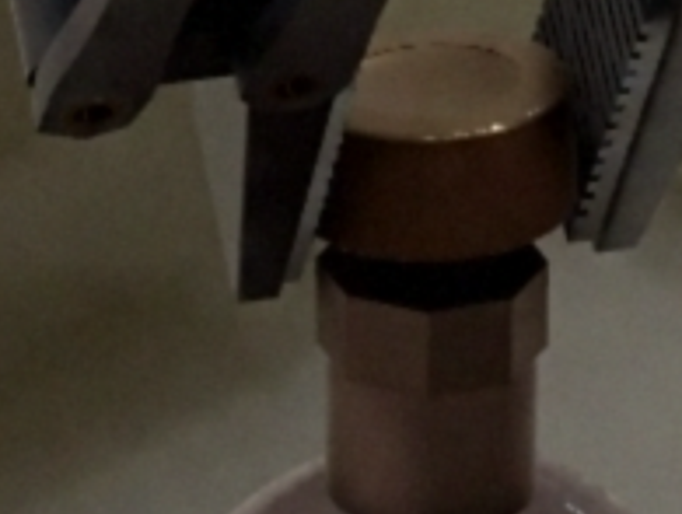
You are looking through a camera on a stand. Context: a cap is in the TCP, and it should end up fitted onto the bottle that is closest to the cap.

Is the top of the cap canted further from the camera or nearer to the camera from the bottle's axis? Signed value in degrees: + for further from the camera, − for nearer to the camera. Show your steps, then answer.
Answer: If it were straight, the cap would be seen about 63° from end-on
It's seen about 67° from end-on
Its top leans 67 - 63 = 4° further from the camera, so its bottom points nearer to the camera
Answer: 4
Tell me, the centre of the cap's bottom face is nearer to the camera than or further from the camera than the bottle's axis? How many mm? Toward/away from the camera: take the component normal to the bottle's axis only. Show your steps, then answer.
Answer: Bottom at (437, 207), bottle at (431, 259)
Gap along the axis ≈ 3.4 mm
Pushed straight on, it lands at (437, 236)
Its miss has a component of 22.9 px further from the camera
Scale that way ≈ 4.44 px/mm
Offset = 22.9 / 4.44 = 5.2 mm
Answer: further, 5.2 mm
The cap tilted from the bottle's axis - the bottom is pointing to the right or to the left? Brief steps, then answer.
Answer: Bottom at (437, 207)
10 mm back along its center line: (433, 118)
If it were straight, that would be at (437, 121)
The difference has a component of 4.5 px to the left
At about 9.7 px/mm, that's 4.5 / 9.7 = 0.5 mm
Its top leans asin(0.5 / 10) = 3° that way, so its bottom points to the right
Answer: right
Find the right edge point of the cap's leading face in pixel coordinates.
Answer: (578, 202)
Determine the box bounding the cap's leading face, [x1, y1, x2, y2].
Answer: [297, 151, 577, 264]
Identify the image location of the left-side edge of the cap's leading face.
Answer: (296, 212)
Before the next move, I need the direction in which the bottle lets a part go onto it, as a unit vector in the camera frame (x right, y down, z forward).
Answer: [0.00, 0.89, 0.45]
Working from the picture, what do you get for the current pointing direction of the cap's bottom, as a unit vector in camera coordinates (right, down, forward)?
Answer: [0.05, 0.92, 0.40]
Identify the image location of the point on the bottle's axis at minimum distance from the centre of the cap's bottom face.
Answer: (432, 230)
